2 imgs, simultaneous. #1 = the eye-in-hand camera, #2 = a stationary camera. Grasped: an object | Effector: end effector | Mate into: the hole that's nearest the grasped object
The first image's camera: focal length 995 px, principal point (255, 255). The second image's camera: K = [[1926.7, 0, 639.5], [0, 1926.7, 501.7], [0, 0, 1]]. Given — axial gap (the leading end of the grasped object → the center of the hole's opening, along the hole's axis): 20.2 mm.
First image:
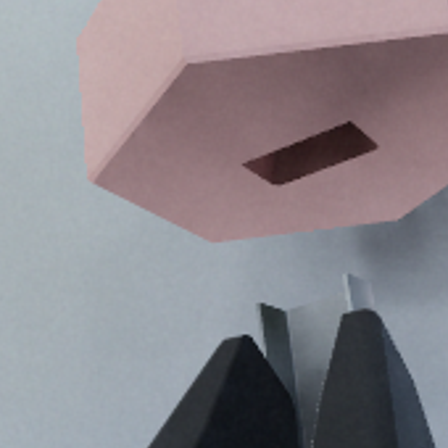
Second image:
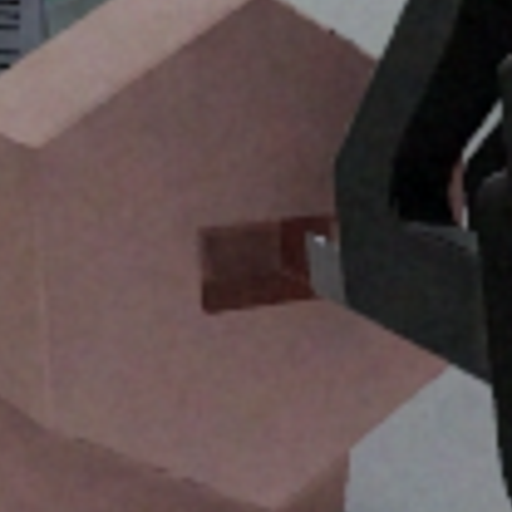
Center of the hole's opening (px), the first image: (311, 156)
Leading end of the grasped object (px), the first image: (314, 293)
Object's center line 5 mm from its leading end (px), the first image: (320, 335)
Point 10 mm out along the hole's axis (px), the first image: (323, 227)
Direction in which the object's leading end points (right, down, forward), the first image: [-0.12, -0.93, 0.35]
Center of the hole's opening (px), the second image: (267, 263)
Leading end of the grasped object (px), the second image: (366, 251)
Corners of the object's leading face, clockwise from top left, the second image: (305, 234), (419, 209), (423, 268), (311, 294)
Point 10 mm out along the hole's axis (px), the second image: (315, 285)
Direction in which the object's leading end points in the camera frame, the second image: [-0.60, -0.33, 0.73]
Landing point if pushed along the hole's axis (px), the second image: (266, 209)
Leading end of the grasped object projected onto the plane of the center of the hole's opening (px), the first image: (289, 140)
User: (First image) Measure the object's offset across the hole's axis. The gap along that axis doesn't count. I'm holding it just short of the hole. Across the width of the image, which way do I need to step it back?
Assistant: To the right.
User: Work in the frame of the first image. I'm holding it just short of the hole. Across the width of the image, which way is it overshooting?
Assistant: To the left.
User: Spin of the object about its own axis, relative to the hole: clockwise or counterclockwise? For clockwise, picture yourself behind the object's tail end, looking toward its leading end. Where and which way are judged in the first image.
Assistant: Counterclockwise
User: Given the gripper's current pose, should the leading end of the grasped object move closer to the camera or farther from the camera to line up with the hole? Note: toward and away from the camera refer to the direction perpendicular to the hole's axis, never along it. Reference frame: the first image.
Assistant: Farther
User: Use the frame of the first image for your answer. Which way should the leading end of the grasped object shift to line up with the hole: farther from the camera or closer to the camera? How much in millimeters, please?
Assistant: 5 mm farther
